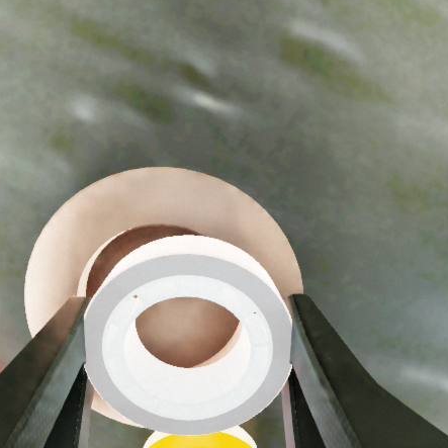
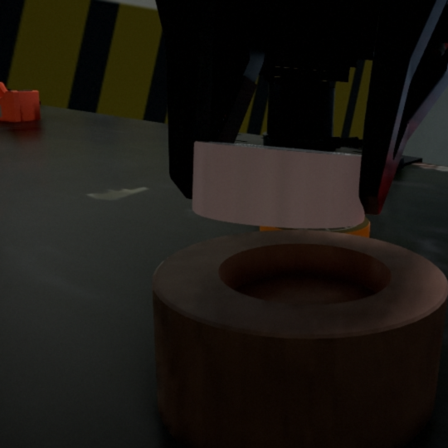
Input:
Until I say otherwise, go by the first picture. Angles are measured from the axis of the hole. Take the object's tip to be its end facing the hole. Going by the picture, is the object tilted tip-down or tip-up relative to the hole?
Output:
tip-up
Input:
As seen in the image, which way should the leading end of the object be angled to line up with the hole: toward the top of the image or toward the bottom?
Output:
bottom
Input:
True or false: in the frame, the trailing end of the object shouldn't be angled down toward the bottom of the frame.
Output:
True
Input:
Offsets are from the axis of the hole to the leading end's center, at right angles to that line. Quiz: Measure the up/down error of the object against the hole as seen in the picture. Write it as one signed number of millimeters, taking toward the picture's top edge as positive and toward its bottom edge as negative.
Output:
-0.7 mm
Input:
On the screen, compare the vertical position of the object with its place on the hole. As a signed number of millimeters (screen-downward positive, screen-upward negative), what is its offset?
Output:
+0.7 mm
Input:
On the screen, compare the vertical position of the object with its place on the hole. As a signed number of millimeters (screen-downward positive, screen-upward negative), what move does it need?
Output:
-0.7 mm
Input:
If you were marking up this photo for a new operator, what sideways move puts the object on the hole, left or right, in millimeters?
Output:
Left, 7.7 mm
